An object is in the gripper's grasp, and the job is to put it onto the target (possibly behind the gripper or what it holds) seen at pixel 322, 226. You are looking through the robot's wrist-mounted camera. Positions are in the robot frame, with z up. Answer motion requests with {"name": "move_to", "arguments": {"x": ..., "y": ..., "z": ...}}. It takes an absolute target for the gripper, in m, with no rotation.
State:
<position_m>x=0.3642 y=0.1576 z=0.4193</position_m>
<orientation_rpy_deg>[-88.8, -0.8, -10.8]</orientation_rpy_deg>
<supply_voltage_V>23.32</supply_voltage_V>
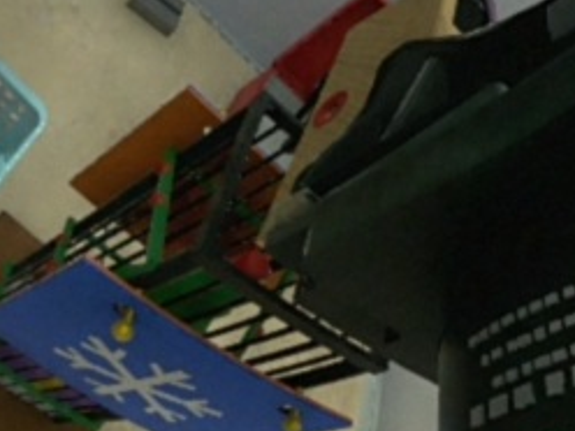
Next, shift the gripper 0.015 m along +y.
{"name": "move_to", "arguments": {"x": 0.3642, "y": 0.1726, "z": 0.4193}}
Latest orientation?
[-88.8, -0.8, -10.8]
